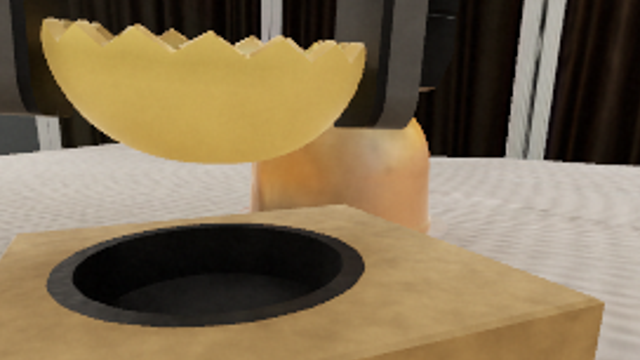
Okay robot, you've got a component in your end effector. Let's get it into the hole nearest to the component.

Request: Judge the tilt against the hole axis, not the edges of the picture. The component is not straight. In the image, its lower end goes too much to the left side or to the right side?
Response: left
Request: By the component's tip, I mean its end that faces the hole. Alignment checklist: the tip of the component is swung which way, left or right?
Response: left
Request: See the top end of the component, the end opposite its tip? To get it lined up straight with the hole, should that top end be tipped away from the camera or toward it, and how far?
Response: Away from the camera, 9 degrees.
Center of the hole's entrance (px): (213, 258)
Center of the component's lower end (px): (210, 151)
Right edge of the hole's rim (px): (338, 251)
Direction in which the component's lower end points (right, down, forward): [-0.07, 0.92, 0.38]
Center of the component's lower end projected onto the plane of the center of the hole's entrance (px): (215, 257)
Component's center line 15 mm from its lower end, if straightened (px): (206, 57)
